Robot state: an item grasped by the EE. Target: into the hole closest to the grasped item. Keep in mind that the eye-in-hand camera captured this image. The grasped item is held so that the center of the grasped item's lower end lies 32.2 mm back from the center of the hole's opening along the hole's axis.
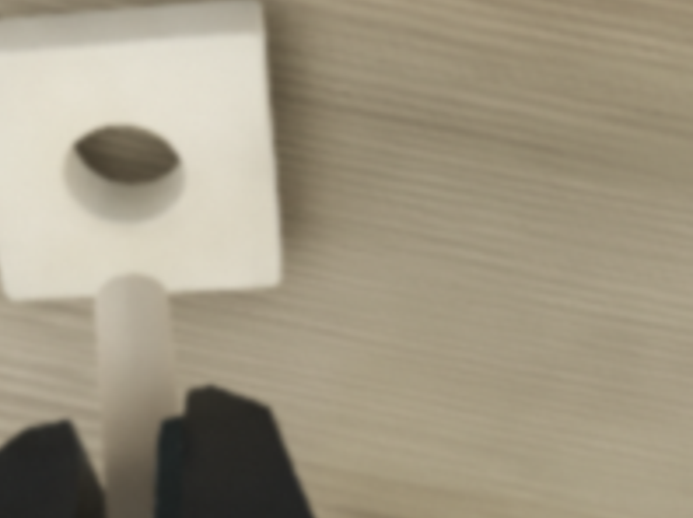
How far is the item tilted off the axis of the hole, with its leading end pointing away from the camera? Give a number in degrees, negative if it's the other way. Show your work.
If it were straight, the item would be seen about 42° from end-on
It's seen about 51° from end-on
Its back end leans 51 - 42 = 9° further from the camera, so its leading end points nearer to the camera
=> -9
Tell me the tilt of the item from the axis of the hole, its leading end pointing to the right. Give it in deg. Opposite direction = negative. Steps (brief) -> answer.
Leading end at (131, 294)
20 mm back along its center line: (141, 435)
If it were straight, that would be at (115, 416)
The difference has a component of 29.2 px to the right
At about 9.02 px/mm, that's 29.2 / 9.02 = 3.2 mm
Its back end leans asin(3.2 / 20) = 9° that way, so its leading end points to the left
=> -9
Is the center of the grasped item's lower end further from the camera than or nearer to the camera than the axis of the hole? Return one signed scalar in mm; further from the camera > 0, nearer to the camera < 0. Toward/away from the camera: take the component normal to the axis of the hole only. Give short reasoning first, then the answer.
Leading end at (131, 294), hole at (124, 177)
Gap along the axis ≈ 32.2 mm
Pushed straight in, it lands at (150, 143)
Its miss has a component of 37.2 px nearer to the camera
Scale that way ≈ 5.62 px/mm
Offset = 37.2 / 5.62 = 6.6 mm
=> -6.6
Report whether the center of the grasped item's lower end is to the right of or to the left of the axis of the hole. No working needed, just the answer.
right
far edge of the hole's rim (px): (117, 224)
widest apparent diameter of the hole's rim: 121 px
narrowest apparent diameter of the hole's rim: 97 px
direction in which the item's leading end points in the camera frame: [-0.08, -0.66, 0.75]
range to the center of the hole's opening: 19.7 cm
